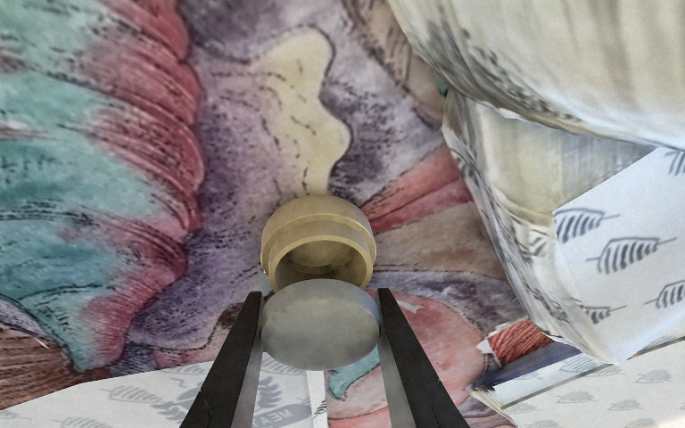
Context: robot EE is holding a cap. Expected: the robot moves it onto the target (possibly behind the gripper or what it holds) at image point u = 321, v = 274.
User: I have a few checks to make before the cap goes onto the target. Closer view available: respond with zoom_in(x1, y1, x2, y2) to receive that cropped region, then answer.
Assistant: zoom_in(250, 210, 450, 410)
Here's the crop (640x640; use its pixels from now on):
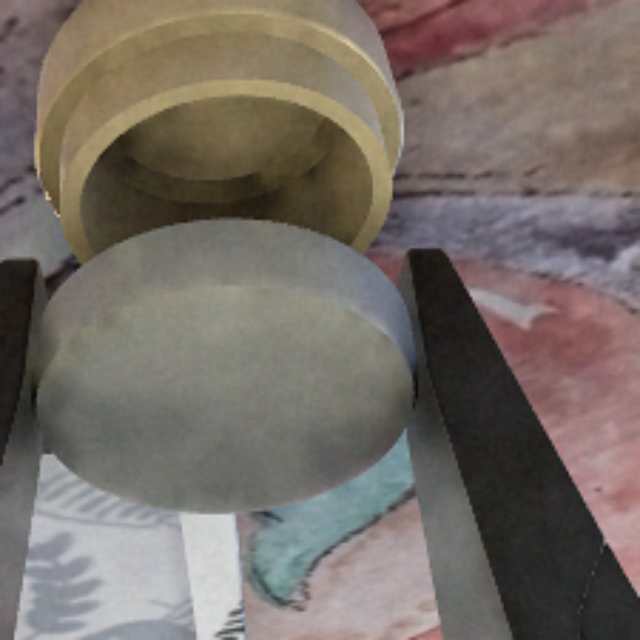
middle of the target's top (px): (228, 206)
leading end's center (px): (225, 344)
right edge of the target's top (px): (393, 187)
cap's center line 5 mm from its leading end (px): (226, 384)
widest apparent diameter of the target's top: 336 px
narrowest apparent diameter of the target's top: 233 px
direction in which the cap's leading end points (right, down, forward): [-0.06, -0.61, 0.79]
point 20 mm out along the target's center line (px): (246, 373)
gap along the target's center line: 4.4 mm
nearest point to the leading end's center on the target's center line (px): (231, 239)
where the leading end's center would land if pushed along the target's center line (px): (222, 311)
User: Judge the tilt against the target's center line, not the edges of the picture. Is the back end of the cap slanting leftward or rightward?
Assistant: It slants leftward.
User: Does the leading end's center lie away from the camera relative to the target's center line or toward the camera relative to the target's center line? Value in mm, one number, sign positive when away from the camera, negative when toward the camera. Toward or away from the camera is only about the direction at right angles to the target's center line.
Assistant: 16.3
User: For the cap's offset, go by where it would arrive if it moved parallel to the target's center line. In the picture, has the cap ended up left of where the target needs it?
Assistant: Yes
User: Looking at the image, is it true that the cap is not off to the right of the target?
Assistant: Yes
